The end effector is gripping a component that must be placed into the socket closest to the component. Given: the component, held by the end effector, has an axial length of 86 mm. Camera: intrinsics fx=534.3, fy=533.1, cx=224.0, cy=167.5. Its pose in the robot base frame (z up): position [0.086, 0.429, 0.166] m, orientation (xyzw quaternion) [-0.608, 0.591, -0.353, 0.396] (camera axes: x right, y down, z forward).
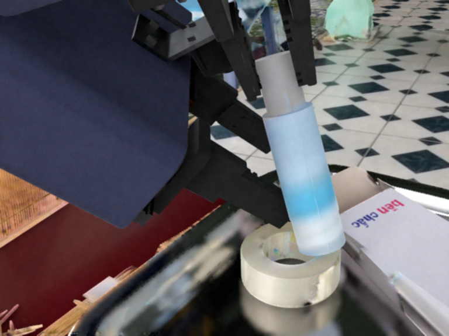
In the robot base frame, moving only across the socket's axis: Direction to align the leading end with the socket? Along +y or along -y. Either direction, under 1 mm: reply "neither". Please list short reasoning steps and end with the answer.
Move right ≈ -14.3 mm, along [-0.10, -0.99, 0.00]
Move to the far side ≈ 10.0 mm, along [0.99, -0.10, 0.00]
y: -14.3 × -0.99 + 10.0 × -0.1 = 13.2 mm
So: +y
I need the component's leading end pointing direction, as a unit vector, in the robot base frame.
[-0.17, -0.25, -0.95]
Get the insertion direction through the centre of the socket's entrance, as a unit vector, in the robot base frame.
[0.00, 0.00, -1.00]
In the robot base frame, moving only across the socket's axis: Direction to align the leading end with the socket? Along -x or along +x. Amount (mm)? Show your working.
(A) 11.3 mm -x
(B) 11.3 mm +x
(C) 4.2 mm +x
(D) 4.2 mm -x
Move right ≈ -14.3 mm, along [-0.10, -0.99, 0.00]
Move to the far side ≈ 10.0 mm, along [0.99, -0.10, 0.00]
x: -14.3 × -0.1 + 10.0 × 0.99 = 11.3 mm
So: B
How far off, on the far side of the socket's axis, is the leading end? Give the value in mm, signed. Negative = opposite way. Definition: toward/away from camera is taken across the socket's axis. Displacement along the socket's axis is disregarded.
-10.0
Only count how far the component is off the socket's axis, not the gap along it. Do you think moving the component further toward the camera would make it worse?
Yes
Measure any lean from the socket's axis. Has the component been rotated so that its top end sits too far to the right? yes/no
no
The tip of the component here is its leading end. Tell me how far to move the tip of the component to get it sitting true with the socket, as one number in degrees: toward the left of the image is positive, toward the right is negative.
15°
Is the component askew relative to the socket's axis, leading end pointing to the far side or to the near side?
Near side
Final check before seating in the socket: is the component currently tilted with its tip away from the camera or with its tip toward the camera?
It is tilted with its tip 9° toward the camera.
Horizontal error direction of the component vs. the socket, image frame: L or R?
R
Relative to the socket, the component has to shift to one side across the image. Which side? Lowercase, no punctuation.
left
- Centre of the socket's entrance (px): (290, 247)
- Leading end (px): (321, 244)
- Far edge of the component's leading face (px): (322, 234)
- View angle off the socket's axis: 55°
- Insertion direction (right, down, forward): [0.04, 0.90, 0.44]
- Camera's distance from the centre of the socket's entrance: 25.8 cm
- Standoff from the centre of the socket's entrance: 9.5 mm
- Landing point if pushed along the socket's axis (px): (321, 261)
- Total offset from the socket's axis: 17.4 mm
